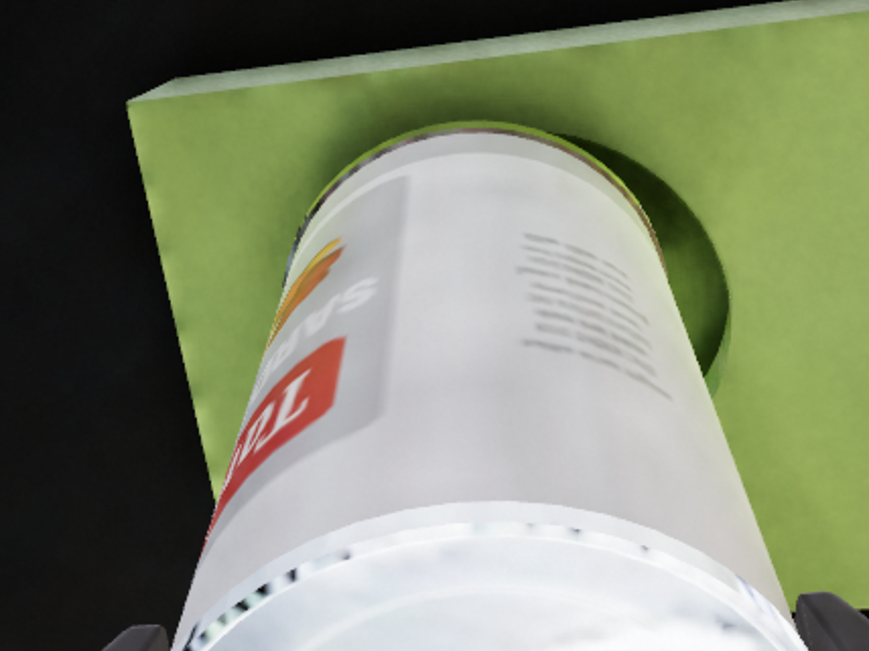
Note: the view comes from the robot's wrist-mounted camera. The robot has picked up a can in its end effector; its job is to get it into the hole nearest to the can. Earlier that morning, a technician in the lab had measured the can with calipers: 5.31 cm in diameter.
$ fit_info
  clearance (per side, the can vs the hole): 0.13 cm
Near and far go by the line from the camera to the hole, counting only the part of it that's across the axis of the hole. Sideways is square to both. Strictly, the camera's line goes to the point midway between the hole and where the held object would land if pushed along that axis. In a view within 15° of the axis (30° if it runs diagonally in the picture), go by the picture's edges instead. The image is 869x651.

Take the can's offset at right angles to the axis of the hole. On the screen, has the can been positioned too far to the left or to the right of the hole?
It has been positioned too far to the left.
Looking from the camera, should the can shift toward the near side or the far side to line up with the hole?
Far side
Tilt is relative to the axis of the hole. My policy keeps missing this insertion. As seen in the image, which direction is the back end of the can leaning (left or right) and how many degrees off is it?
Right, 11 degrees
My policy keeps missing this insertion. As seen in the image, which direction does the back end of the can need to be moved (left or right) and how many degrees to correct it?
Left, 11 degrees
